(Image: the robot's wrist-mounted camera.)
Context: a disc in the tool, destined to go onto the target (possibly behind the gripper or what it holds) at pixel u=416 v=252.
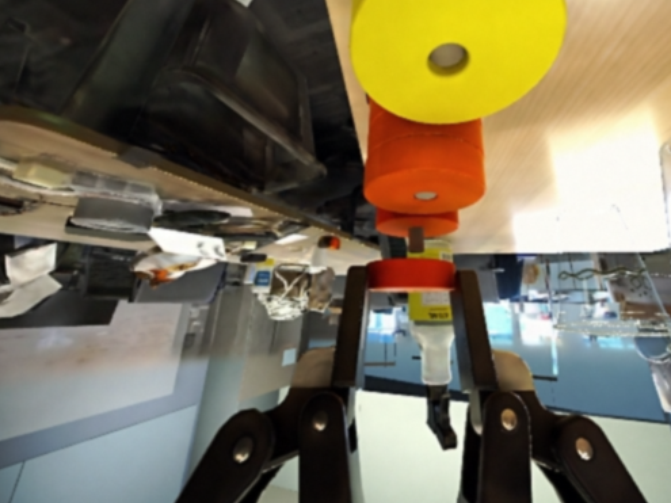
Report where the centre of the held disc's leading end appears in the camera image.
x=410, y=264
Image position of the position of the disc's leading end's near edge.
x=409, y=257
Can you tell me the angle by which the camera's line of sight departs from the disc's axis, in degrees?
82 deg
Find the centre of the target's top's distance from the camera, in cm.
12.3 cm
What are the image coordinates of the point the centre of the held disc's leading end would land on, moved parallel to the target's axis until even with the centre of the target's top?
x=410, y=251
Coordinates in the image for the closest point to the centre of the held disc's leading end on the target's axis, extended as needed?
x=416, y=265
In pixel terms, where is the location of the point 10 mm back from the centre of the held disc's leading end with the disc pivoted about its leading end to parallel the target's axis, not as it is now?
x=410, y=289
